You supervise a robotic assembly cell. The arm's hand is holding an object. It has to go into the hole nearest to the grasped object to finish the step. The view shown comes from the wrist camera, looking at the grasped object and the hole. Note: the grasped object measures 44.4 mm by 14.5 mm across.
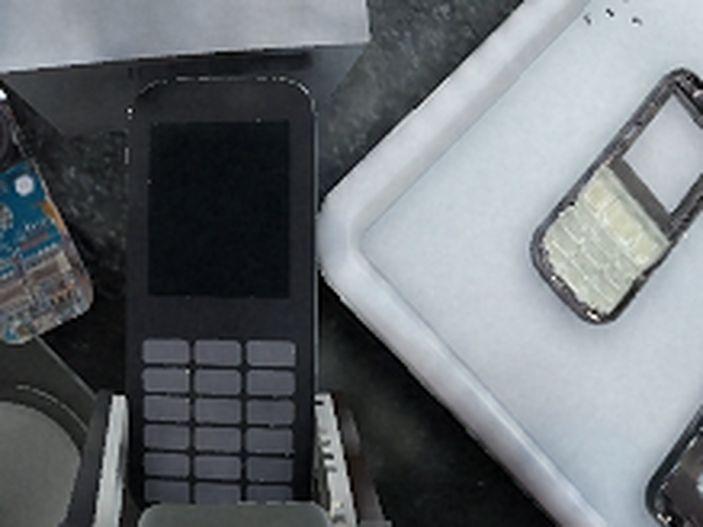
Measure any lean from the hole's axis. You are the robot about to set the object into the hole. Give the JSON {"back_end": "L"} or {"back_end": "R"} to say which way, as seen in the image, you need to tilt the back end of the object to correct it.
{"back_end": "R"}
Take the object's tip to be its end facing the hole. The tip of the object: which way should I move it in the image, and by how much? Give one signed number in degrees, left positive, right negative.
4.9°
